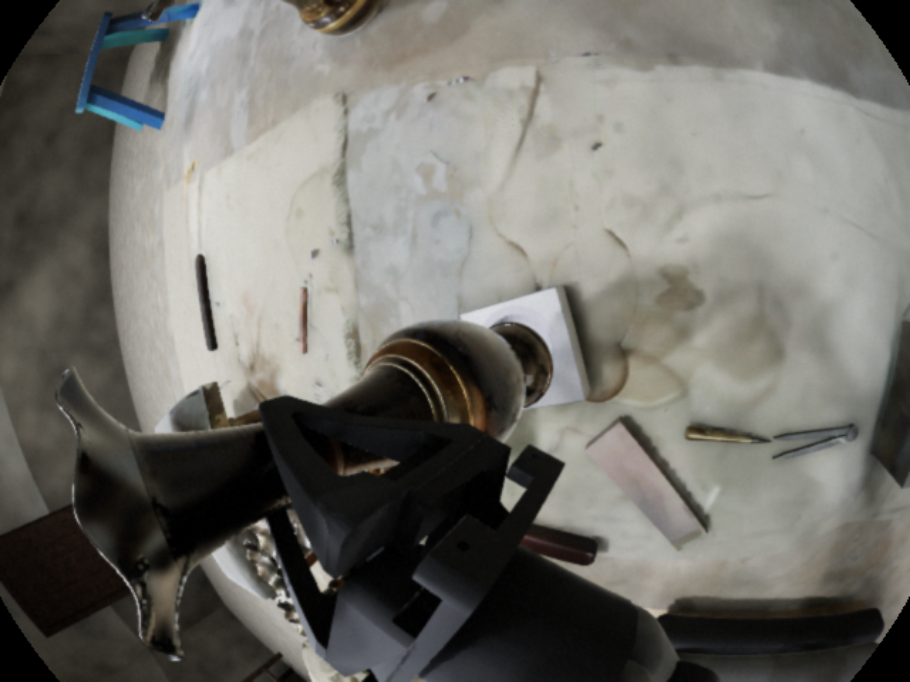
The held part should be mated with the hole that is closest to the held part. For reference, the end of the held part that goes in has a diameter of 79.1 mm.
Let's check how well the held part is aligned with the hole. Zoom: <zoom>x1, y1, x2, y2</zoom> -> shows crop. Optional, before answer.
<zoom>190, 180, 690, 680</zoom>
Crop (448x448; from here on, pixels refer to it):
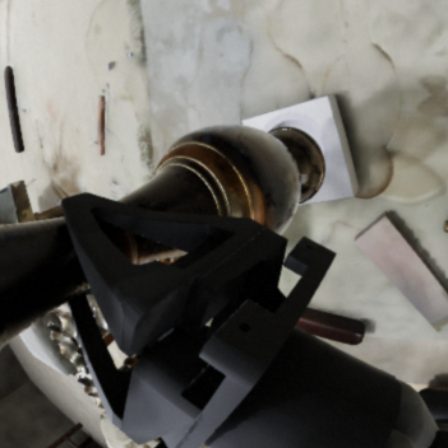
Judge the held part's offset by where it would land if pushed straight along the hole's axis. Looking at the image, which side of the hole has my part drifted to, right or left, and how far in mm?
Right, 27.2 mm
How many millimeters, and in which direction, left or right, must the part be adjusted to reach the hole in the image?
27.2 mm, left
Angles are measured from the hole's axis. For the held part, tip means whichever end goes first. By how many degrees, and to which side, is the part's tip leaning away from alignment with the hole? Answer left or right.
4 degrees, right
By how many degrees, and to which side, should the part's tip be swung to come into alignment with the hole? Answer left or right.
4 degrees, left
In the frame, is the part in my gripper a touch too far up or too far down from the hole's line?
up
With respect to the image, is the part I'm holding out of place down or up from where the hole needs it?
up
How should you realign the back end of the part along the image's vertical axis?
Tilt it down
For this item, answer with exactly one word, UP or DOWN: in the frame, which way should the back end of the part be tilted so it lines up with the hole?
DOWN
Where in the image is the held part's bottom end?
(288, 165)
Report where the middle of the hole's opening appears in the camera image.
(293, 150)
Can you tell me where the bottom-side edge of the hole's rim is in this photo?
(292, 180)
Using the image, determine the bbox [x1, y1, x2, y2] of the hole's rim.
[264, 119, 324, 180]
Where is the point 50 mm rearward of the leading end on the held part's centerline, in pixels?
(265, 176)
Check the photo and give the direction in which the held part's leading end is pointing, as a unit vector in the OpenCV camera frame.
[0.54, -0.12, 0.83]
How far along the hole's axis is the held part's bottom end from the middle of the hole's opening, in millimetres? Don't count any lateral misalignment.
Can't tell exactly at this size: probably 64 to 107 mm. A closer look would settle it.
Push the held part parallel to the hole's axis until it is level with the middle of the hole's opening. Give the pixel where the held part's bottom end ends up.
(314, 144)
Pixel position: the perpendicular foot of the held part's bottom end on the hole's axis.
(263, 172)
